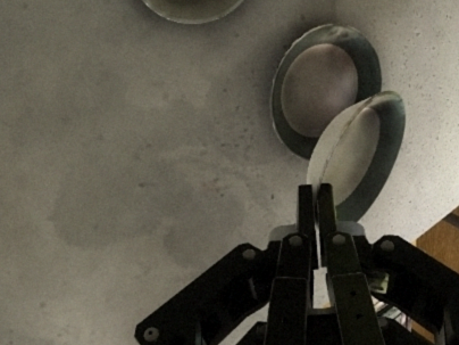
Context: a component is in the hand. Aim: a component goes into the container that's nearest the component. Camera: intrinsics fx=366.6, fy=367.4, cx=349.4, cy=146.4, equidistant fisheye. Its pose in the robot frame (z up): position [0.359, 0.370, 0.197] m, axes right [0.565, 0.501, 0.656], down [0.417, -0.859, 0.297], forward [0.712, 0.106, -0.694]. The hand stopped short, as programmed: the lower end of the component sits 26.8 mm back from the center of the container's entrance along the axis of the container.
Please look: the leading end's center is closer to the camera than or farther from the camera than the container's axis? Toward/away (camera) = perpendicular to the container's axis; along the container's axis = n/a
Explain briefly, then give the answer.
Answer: Leading end at (337, 153), container at (332, 94)
Gap along the axis ≈ 26.8 mm
Pushed straight in, it lands at (310, 139)
Its miss has a component of 3.3 px closer to the camera
Scale that way ≈ 1.2 px/mm
Offset = 3.3 / 1.2 = 2.8 mm
Final answer: Closer

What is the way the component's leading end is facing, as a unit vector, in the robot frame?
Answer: [-0.31, -0.03, -0.95]

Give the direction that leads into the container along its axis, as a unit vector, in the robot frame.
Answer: [0.00, 0.00, -1.00]

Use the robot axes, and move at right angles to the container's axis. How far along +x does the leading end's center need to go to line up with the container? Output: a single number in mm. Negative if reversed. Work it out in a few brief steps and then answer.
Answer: Move down in the image ≈ -32.1 mm, along [0.21, -0.98, 0.00]
Move farther from the camera ≈ 2.8 mm, along [0.98, 0.21, 0.00]
x: -32.1 × 0.21 + 2.8 × 0.98 = -4.0 mm
Final answer: -4.0

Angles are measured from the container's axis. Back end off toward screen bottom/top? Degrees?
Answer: Toward screen bottom, 2°

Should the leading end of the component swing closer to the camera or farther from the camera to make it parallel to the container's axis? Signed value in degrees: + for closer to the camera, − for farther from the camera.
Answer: -18

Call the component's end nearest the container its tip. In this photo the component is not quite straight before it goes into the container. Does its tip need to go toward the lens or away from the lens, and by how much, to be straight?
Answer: Away from the lens, 18°
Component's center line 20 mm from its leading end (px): (366, 167)
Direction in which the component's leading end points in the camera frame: [-0.81, -0.39, 0.43]
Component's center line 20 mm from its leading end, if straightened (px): (360, 164)
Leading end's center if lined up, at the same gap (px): (361, 102)
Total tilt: 18 degrees
